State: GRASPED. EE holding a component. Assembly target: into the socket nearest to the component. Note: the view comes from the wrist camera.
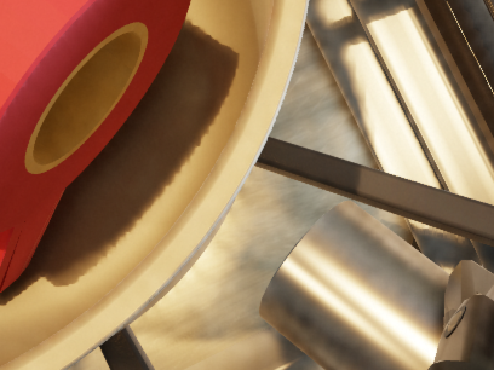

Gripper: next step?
Swing the component's rear end 14° away from the viewer, pivoting on its leading end. Then push it straight in.
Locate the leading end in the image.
[307, 259]
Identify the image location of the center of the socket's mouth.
[89, 99]
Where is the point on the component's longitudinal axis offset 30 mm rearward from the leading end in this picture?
[419, 347]
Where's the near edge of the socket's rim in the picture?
[67, 83]
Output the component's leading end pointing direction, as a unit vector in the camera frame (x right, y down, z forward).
[-0.77, -0.59, 0.24]
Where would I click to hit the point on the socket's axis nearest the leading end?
[305, 261]
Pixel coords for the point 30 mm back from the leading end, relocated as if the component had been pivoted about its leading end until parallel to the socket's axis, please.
[420, 343]
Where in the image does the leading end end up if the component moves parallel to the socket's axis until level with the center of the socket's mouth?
[90, 97]
